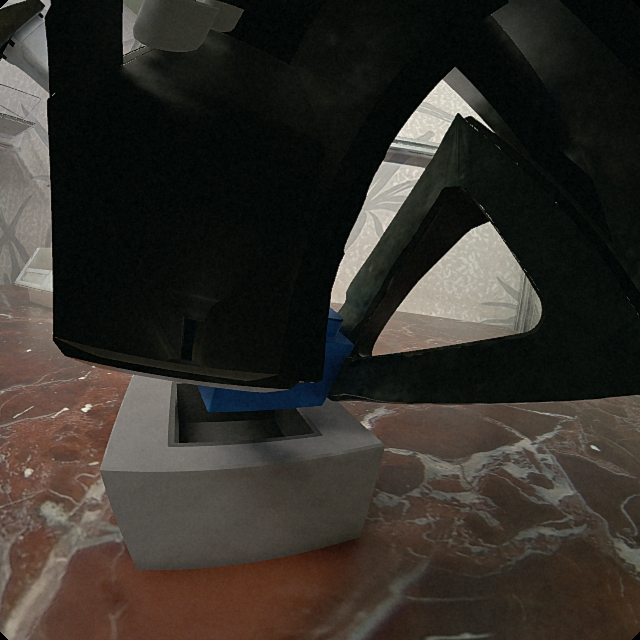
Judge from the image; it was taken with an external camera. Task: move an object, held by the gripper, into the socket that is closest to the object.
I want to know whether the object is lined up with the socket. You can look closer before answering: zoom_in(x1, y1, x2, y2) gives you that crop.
zoom_in(60, 200, 390, 530)
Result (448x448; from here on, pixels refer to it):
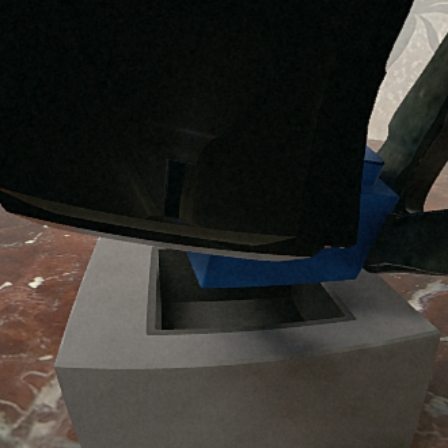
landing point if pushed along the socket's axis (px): (251, 278)

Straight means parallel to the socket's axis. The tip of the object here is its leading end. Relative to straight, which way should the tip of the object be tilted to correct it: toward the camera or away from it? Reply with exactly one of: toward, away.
toward

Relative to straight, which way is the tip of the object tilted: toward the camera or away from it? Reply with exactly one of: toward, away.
away
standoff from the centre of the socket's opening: 10.7 mm

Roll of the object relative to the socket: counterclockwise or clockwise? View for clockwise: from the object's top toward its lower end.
counterclockwise

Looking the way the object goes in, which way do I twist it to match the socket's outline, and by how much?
Clockwise, 14.6°
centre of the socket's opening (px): (238, 280)

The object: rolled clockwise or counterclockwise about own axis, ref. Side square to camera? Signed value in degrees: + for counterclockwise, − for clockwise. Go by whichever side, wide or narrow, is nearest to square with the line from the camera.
34.0
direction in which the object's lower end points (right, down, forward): [-0.40, 0.87, 0.29]

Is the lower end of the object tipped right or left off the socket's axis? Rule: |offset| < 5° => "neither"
left

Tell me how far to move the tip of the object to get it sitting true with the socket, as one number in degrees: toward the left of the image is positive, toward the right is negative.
-15.1°
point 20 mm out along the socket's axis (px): (241, 185)
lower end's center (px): (252, 229)
